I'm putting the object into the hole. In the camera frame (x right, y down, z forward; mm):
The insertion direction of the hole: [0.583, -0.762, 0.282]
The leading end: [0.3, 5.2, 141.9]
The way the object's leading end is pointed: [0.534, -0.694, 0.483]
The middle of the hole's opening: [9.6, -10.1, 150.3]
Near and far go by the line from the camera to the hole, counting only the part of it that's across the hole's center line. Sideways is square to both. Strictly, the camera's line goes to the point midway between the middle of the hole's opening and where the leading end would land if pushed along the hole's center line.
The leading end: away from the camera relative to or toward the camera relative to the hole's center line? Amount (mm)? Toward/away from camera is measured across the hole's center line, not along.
toward, 3.0 mm

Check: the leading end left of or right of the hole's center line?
right

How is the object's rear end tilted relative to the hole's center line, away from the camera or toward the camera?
toward
